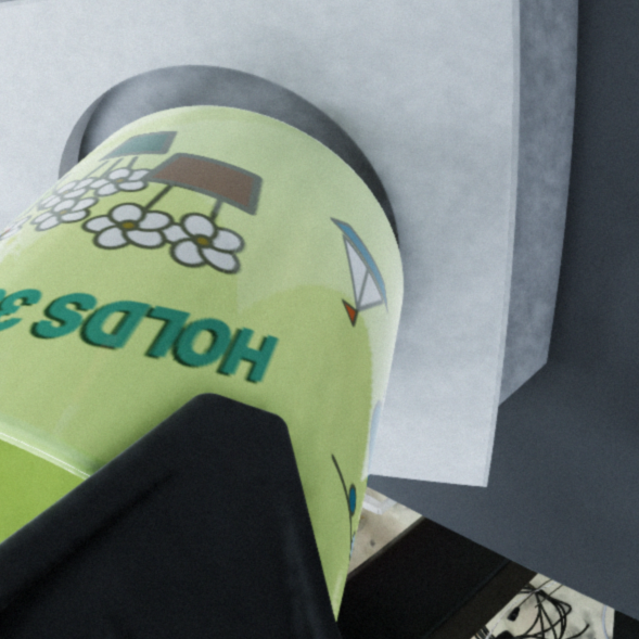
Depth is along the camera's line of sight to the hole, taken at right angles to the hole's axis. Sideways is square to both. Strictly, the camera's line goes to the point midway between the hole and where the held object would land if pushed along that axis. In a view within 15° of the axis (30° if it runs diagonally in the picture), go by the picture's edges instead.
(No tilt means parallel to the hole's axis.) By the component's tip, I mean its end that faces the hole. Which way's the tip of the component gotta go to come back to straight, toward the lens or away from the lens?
Toward

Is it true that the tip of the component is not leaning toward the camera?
Yes

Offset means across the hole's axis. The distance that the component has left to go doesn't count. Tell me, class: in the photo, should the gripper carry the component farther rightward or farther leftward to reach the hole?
It should carry it farther leftward.

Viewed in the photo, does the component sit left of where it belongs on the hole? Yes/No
No

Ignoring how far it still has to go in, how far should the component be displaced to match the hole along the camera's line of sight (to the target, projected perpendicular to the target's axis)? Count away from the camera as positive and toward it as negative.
-0.9 mm

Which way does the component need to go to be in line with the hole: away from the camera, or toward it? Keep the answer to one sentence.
It needs to go toward the camera.
